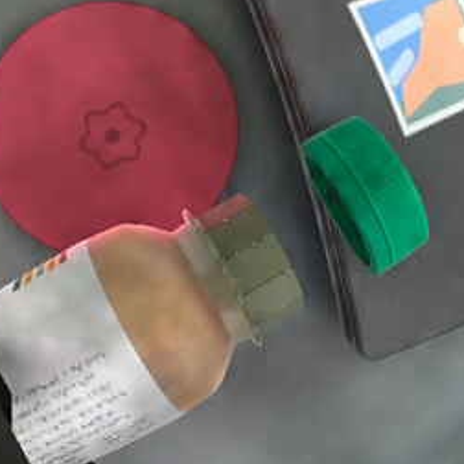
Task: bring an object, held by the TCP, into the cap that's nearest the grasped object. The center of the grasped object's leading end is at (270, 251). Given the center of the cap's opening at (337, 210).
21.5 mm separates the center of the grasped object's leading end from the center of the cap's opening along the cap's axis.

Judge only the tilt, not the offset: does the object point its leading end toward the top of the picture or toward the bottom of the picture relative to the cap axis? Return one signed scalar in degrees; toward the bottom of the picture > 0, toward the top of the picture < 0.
0
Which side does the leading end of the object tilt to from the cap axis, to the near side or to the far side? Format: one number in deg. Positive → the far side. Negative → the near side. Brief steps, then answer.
If it were straight, the object would be seen about 91° from end-on
It's seen about 81° from end-on
Its back end leans 91 - 81 = 10° to the near side, so its leading end points to the far side
So: 10
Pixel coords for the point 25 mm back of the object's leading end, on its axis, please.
(188, 298)
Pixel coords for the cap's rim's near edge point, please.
(346, 205)
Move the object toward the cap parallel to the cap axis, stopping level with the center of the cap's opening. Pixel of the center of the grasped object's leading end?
(339, 209)
